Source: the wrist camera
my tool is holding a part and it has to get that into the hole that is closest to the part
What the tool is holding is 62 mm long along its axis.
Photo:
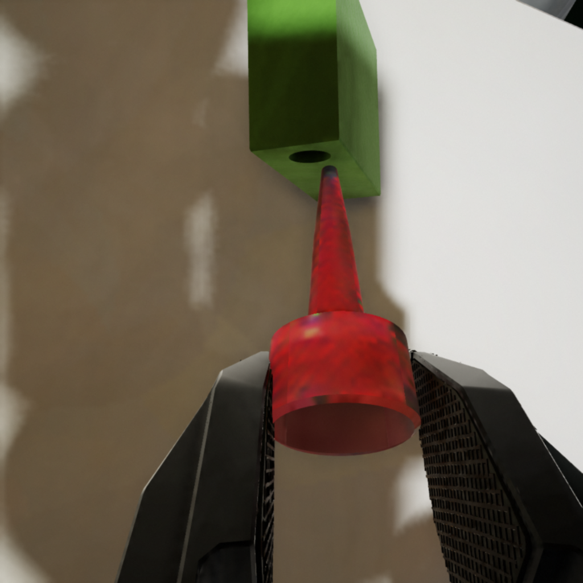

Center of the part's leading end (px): x=329, y=170
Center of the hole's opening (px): x=309, y=156
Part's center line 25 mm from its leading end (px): x=333, y=258
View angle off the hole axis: 73°
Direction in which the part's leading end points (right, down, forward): [0.00, -0.84, 0.54]
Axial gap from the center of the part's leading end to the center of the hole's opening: 2.8 mm
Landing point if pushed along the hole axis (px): x=328, y=158

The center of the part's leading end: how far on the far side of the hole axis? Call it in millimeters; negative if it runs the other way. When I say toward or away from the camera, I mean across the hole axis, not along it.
1.8

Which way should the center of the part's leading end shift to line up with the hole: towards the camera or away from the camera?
Towards

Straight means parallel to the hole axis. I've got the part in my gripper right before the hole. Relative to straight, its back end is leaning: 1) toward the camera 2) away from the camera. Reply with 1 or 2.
1

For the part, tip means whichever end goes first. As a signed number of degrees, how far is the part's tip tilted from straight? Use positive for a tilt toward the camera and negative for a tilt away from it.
-30°
